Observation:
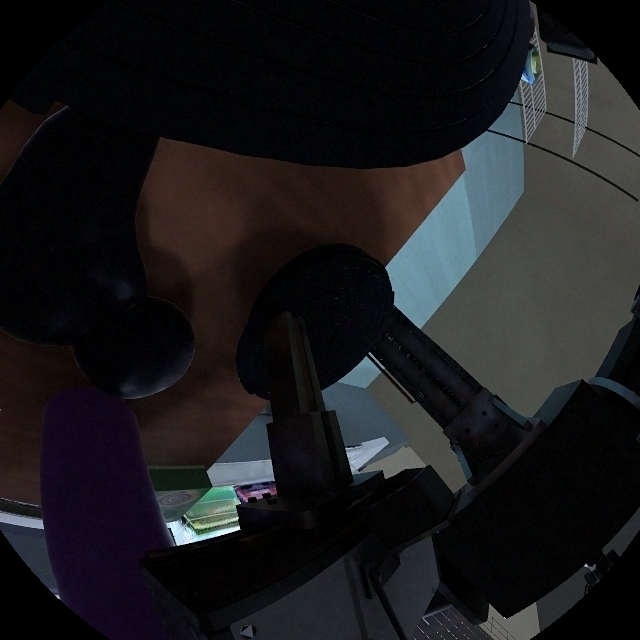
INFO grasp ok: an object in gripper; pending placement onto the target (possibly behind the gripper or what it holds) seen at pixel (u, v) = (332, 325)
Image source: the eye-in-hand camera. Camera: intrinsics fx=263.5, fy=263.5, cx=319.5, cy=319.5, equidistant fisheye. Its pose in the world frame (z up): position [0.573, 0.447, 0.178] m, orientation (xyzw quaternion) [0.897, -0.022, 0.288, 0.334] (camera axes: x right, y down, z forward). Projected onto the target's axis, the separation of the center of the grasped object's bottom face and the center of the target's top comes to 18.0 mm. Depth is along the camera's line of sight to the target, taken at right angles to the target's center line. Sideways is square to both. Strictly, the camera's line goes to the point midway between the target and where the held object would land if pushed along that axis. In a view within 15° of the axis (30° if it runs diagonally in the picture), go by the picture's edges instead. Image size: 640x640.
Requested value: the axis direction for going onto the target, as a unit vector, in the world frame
[0.00, 0.00, -1.00]
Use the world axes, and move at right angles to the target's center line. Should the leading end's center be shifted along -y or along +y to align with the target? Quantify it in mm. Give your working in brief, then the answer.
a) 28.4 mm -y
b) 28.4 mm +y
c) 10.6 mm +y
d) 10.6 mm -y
Move right ≈ 11.1 mm, along [0.78, 0.63, 0.00]
Move to the far side ≈ 22.5 mm, along [0.63, -0.78, 0.00]
y: 11.1 × 0.63 + 22.5 × -0.78 = -10.6 mm
Answer: d
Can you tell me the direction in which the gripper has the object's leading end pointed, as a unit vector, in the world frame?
[0.00, 0.01, -1.00]
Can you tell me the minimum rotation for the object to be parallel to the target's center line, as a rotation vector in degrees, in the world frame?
[-1, 0, 0]
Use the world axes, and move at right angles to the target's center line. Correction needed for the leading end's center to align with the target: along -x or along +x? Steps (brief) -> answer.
Move right ≈ 11.1 mm, along [0.78, 0.63, 0.00]
Move to the far side ≈ 22.5 mm, along [0.63, -0.78, 0.00]
x: 11.1 × 0.78 + 22.5 × 0.63 = 22.8 mm
Answer: +x
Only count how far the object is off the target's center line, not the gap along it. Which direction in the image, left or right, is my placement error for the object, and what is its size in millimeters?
Left, 11.1 mm
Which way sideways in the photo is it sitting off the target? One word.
left
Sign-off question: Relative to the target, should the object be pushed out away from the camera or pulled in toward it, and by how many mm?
Out away from the camera, 22.5 mm
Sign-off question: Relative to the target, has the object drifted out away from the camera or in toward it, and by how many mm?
In toward the camera, 22.5 mm
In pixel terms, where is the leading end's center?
x=323, y=338
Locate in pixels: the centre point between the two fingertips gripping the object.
x=283, y=322
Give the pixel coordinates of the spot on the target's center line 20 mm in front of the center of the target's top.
x=348, y=342
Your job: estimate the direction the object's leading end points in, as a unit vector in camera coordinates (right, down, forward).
[-0.53, -0.60, 0.60]
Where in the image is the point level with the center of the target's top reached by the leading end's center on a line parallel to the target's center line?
x=309, y=322
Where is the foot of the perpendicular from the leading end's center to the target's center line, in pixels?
x=346, y=340
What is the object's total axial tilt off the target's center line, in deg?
1°
